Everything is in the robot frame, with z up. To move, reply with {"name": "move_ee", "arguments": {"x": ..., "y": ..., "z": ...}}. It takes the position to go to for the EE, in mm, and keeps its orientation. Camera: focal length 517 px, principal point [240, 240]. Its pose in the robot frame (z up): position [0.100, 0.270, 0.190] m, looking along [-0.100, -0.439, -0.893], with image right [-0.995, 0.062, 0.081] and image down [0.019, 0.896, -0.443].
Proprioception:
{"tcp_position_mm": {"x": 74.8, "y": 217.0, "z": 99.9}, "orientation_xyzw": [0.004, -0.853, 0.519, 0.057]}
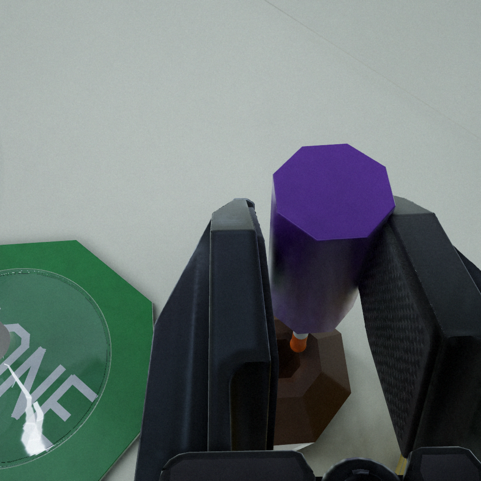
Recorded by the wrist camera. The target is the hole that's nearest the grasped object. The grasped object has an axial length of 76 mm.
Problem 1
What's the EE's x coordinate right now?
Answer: 74.8 mm
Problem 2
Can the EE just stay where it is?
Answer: {"name": "move_ee", "arguments": {"x": 74.8, "y": 217.0, "z": 99.9}}
